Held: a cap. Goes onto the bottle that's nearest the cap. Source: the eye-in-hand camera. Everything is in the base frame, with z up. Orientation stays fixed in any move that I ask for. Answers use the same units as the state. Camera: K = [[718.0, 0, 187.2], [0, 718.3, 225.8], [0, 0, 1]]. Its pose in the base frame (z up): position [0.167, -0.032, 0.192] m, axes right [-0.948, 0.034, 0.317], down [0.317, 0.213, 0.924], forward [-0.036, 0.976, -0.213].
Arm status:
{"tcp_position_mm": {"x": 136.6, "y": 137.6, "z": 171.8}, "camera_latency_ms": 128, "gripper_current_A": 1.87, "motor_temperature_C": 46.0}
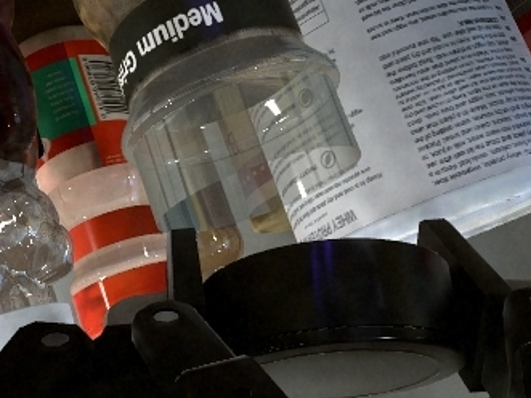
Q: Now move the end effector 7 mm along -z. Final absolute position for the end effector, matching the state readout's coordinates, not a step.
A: {"x": 136.6, "y": 137.6, "z": 164.8}
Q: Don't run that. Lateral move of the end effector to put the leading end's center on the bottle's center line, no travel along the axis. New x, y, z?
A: {"x": 141.6, "y": 140.4, "z": 171.8}
